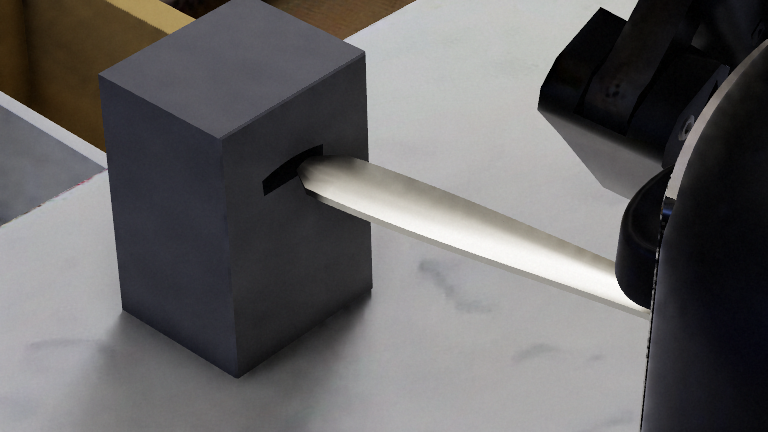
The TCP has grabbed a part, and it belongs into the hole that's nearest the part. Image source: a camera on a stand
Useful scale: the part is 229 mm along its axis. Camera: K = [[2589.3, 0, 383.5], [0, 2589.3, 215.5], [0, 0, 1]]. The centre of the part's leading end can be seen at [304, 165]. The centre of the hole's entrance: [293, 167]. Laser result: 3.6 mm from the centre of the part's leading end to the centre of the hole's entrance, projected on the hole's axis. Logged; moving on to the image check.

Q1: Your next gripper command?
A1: Swing the part's rear end 6 degrees down in the image and 7 degrees closer to the camera, pivoting on its leading end. Move the part 1.8 mm down in the image and 1.6 mm farther from the camera. Then slide it straight in.
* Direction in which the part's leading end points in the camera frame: [-0.83, -0.32, 0.45]
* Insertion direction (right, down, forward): [-0.73, -0.39, 0.56]
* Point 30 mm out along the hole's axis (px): [386, 217]
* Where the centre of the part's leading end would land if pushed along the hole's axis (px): [293, 159]
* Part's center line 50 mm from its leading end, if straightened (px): [464, 249]
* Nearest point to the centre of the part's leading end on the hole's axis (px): [304, 173]
